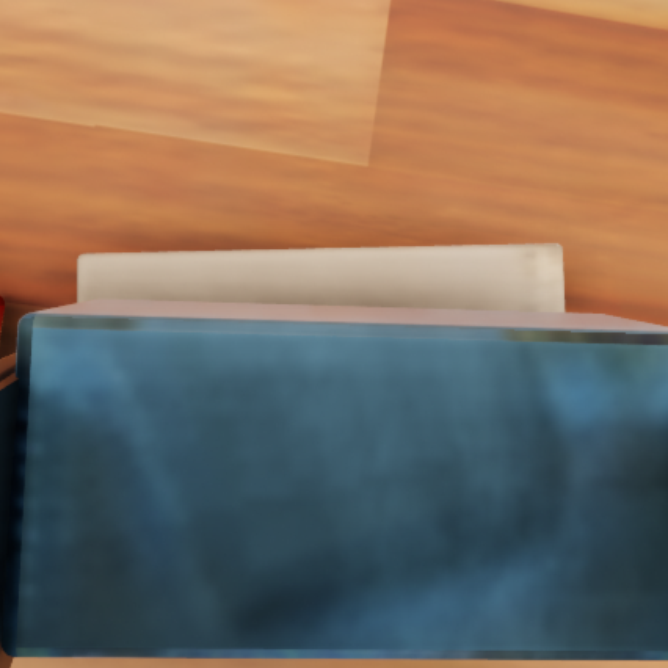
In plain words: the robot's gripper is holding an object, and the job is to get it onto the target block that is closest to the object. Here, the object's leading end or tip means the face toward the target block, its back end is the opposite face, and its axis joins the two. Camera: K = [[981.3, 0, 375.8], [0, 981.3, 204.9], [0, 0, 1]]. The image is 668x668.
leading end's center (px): [349, 430]
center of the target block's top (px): [330, 366]
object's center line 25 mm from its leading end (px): [361, 480]
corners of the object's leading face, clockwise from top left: [90, 297], [608, 313], [603, 560], [78, 554]
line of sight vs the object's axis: 10 degrees
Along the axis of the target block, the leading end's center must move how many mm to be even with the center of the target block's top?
Hard to tell from nearly end-on: roughly 2 to 15 mm. A look from the side would help.
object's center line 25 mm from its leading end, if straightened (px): [376, 470]
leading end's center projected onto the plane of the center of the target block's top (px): [343, 421]
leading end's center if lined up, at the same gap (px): [336, 372]
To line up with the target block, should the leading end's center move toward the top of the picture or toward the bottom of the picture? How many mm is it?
up, 6.7 mm
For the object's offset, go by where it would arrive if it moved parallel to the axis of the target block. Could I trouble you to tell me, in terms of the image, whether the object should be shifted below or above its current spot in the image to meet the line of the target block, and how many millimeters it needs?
Above, 6.7 mm
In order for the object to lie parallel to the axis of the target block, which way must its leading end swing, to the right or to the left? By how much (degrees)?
left, 3 degrees
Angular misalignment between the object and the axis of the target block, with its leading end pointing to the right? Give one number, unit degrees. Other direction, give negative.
3
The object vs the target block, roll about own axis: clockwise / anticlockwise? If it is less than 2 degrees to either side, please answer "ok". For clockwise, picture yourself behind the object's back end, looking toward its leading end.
clockwise
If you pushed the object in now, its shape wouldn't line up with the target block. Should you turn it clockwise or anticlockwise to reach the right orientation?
Turn it anticlockwise.
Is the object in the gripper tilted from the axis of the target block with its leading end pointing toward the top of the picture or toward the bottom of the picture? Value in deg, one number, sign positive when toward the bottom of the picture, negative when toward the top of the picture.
-2
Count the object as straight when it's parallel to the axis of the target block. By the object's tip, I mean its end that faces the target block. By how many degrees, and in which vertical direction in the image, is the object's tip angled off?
2° up
